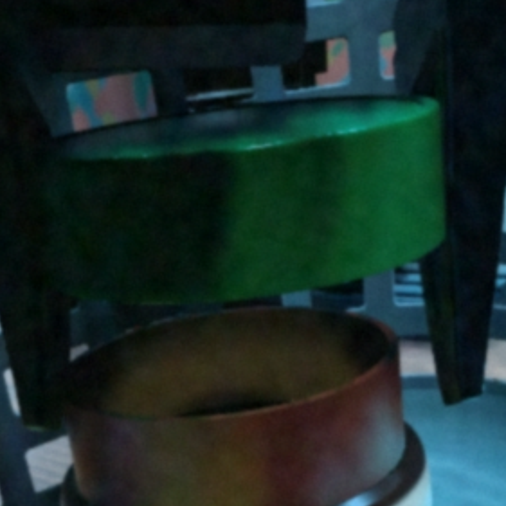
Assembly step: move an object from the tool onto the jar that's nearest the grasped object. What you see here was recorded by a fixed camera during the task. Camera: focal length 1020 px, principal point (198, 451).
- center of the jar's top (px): (226, 355)
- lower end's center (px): (241, 248)
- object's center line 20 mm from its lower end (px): (228, 126)
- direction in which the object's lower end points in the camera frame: [0.12, 0.91, 0.39]
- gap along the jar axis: 17.5 mm
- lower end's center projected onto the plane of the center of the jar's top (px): (252, 347)
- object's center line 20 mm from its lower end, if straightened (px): (226, 126)
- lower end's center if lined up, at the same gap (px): (213, 256)

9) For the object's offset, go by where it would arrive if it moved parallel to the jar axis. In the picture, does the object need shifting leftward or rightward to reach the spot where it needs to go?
It needs shifting leftward.

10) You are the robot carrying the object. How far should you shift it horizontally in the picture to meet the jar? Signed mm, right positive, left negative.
-4.8 mm

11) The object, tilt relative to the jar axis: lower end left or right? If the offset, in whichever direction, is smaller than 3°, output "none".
none

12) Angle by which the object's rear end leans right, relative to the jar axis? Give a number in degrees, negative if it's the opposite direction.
1

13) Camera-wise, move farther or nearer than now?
Nearer

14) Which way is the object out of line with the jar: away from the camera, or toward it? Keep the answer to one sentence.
It is out of line away from the camera.
